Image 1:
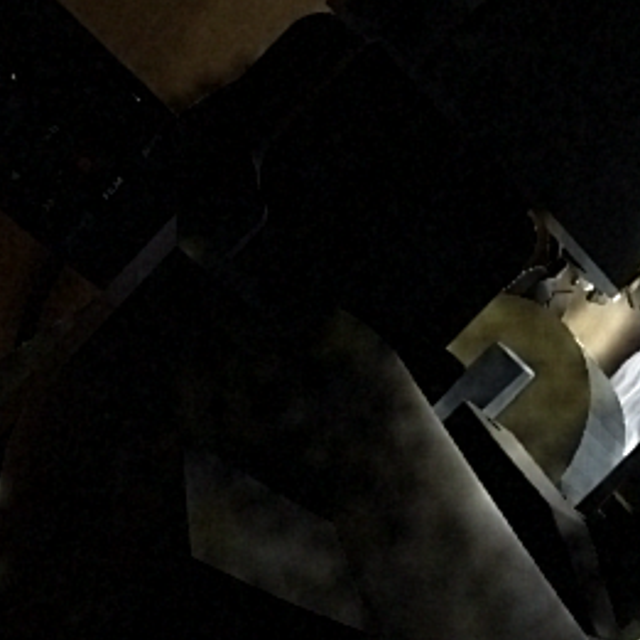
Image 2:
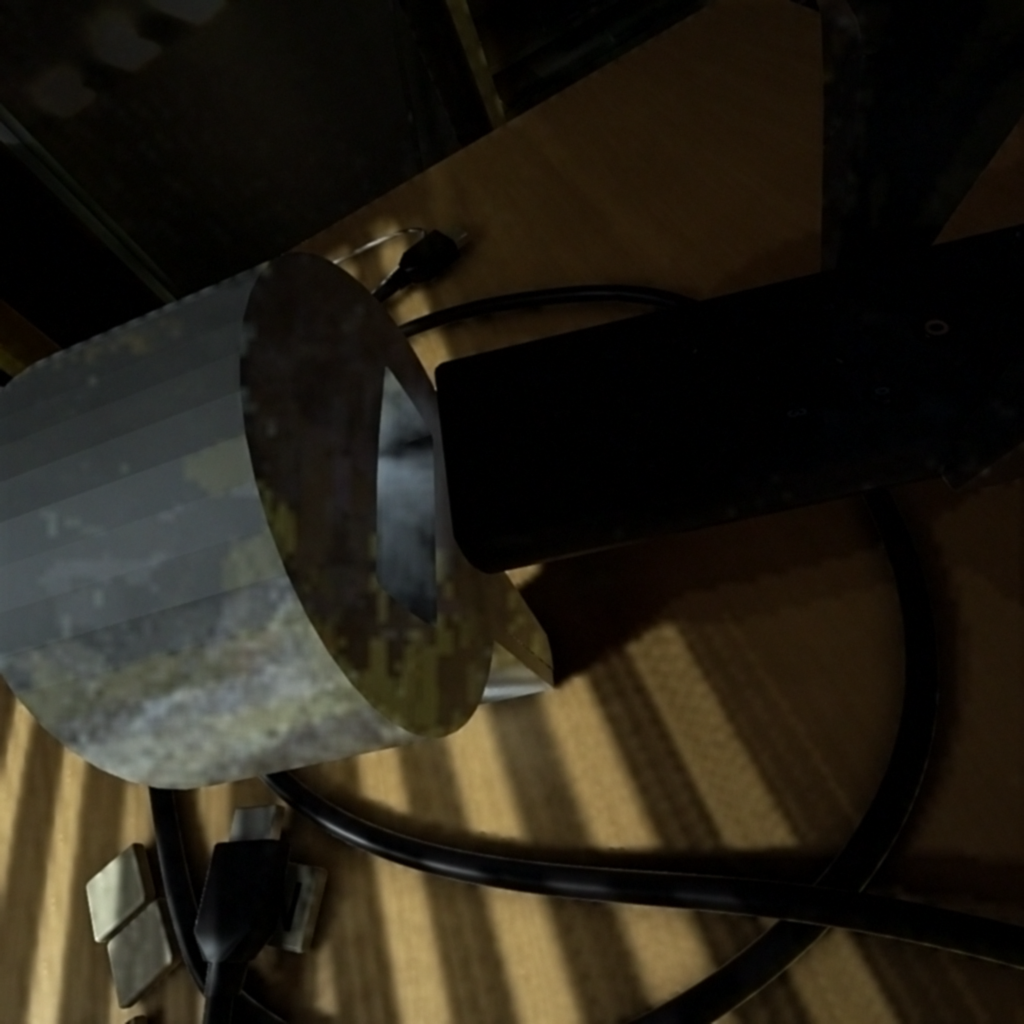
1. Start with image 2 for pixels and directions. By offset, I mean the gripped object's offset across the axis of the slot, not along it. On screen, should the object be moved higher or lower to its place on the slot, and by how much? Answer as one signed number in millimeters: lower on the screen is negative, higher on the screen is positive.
-1.4 mm
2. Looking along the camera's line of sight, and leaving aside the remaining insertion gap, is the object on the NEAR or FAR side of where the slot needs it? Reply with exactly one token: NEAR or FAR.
FAR
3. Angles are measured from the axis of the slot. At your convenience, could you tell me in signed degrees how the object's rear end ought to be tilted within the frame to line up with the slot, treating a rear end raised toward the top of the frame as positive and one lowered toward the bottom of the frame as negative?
+5°
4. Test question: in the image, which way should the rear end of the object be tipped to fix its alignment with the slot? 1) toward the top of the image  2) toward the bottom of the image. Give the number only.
1
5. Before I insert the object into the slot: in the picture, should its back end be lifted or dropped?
Lifted
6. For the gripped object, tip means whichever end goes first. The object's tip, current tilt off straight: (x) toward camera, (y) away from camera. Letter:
x
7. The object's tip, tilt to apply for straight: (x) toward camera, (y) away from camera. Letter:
y
